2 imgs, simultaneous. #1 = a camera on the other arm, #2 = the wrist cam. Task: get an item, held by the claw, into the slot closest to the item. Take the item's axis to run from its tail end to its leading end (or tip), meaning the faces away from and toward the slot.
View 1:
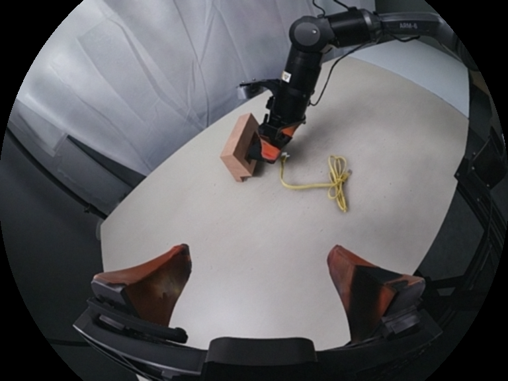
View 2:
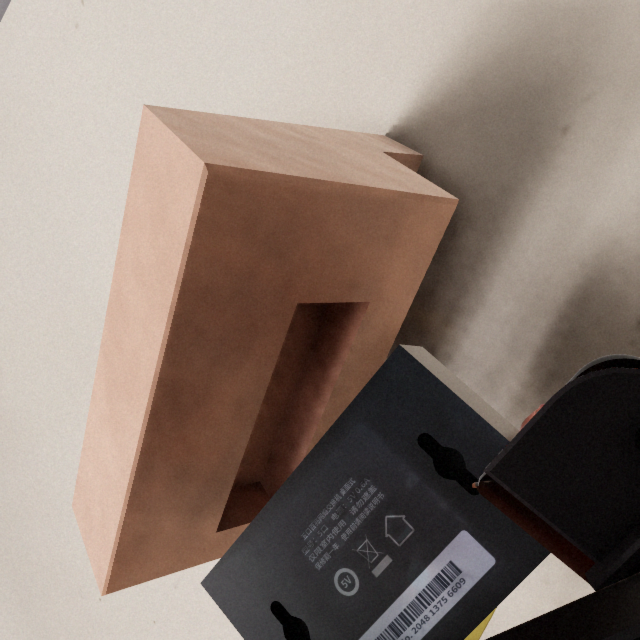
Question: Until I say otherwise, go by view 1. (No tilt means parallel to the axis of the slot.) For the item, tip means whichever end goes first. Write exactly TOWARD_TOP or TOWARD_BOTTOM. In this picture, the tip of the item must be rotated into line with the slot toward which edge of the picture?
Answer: TOWARD_BOTTOM
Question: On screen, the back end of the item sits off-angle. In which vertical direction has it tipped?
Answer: Down
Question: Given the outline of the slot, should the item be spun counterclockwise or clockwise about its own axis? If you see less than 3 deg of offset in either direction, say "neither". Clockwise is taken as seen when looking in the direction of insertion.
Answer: Counterclockwise
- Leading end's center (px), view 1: (258, 144)
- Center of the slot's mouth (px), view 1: (252, 147)
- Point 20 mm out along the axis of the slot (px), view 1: (260, 145)
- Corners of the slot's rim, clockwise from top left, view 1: (254, 130), (259, 137), (249, 165), (243, 158)
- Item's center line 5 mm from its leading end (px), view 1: (260, 145)
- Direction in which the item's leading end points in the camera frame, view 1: [-0.89, -0.27, 0.37]
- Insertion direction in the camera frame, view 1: [-0.83, 0.02, 0.56]
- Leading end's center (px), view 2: (312, 463)
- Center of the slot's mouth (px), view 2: (287, 425)
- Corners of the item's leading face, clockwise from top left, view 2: (399, 344), (422, 346), (245, 556), (200, 583)
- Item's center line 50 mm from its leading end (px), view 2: (459, 617)
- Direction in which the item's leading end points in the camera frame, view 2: [-0.69, -0.64, 0.34]
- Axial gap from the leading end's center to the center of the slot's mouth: 16 mm
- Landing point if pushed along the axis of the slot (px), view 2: (283, 423)
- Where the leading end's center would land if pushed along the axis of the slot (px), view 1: (252, 146)
